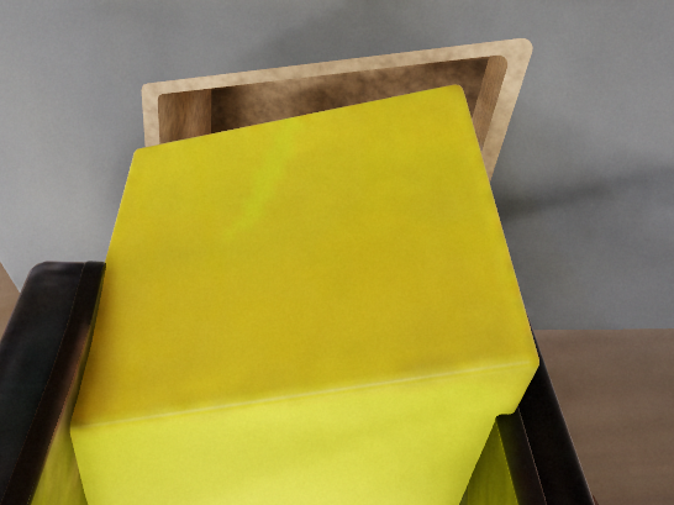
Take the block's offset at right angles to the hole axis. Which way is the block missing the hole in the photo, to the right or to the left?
It's missing it to the left.

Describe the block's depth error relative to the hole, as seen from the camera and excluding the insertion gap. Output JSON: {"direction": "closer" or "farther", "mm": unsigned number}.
{"direction": "closer", "mm": 1}

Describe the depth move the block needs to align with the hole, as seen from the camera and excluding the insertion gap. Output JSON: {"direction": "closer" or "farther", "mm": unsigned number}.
{"direction": "farther", "mm": 1}

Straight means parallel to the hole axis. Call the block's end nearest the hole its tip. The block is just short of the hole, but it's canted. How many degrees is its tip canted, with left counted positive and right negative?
+12°

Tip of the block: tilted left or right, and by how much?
Left by 12°
